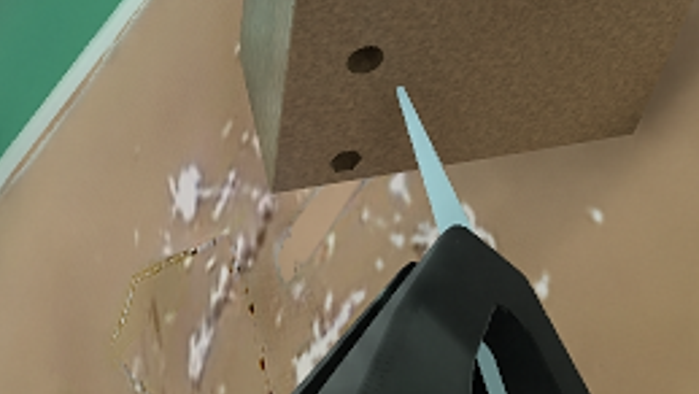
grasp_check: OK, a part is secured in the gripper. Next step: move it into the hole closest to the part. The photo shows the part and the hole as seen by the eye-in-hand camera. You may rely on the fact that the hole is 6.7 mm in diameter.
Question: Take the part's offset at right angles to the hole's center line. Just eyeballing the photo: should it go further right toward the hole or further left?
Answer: It should go further left.
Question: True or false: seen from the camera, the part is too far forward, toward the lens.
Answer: False
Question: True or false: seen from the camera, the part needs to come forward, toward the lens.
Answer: True
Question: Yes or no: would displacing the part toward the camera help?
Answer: Yes
